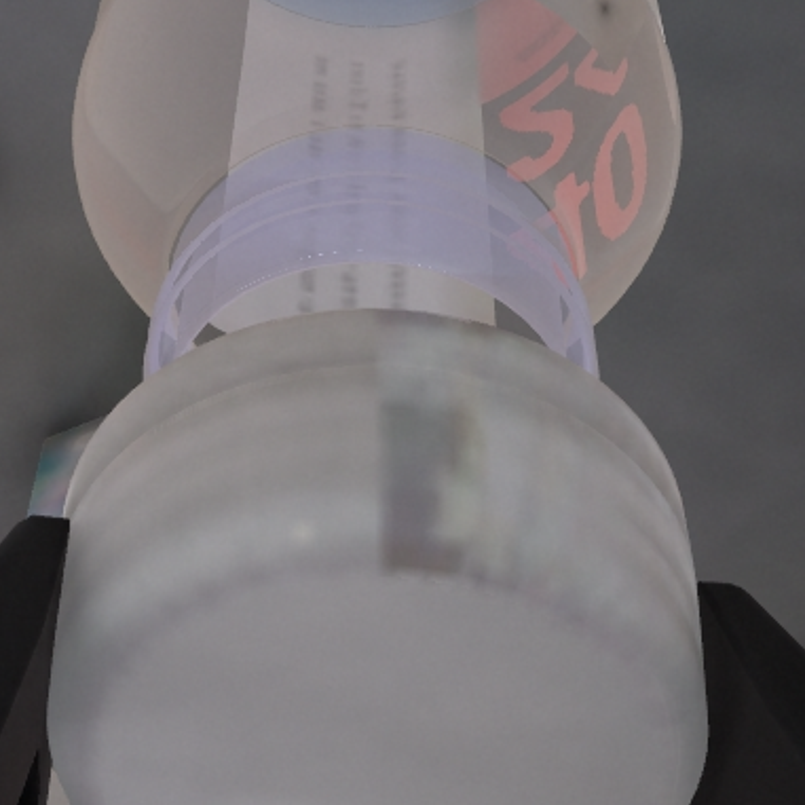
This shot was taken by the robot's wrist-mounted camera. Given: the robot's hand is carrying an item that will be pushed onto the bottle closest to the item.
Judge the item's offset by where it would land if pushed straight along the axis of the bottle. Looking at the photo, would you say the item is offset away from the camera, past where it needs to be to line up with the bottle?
No
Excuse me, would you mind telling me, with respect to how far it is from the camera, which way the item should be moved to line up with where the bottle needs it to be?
Farther from the camera
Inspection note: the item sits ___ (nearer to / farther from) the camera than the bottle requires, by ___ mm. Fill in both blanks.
Nearer to, 7 mm
